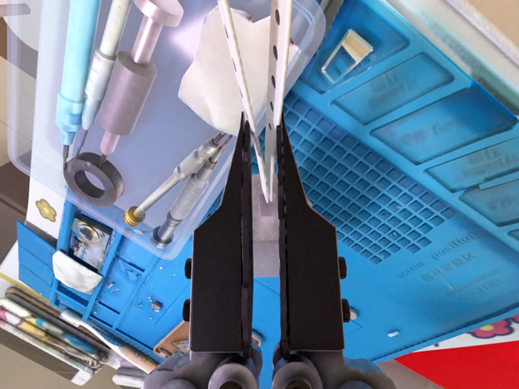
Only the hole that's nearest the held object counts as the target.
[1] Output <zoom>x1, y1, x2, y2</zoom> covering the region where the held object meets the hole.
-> <zoom>220, 150, 320, 250</zoom>
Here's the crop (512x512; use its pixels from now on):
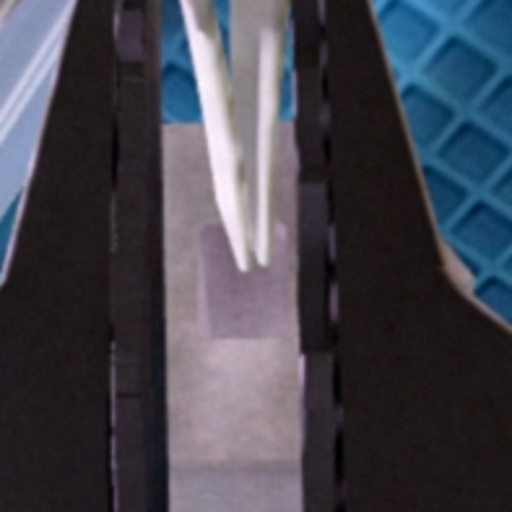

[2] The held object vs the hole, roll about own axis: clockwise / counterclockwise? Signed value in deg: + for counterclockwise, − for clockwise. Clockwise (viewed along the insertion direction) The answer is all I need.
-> 16

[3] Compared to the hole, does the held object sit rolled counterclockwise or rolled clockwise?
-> Counterclockwise

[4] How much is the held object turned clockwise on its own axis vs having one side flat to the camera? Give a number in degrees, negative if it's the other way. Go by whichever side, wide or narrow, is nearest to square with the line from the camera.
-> -13

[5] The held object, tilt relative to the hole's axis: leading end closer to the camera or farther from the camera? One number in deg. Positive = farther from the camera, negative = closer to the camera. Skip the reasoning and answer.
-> 4

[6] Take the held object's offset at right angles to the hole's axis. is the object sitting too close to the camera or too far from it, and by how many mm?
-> too far from the camera, 3.2 mm

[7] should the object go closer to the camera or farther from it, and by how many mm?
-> closer to the camera, 3.2 mm

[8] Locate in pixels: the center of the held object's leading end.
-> (244, 229)

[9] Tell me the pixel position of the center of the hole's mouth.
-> (242, 279)

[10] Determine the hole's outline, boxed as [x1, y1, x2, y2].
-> [196, 222, 289, 339]

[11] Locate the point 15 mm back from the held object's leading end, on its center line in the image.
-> (238, 133)

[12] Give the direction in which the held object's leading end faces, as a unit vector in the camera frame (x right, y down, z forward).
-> [0.06, 0.47, 0.88]

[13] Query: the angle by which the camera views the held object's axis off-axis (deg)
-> 28

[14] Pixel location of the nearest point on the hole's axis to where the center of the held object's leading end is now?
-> (241, 262)

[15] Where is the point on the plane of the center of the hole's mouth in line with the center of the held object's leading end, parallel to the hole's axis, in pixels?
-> (245, 246)

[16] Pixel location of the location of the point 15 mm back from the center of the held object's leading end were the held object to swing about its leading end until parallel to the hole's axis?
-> (237, 120)

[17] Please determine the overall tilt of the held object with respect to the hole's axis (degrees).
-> 4
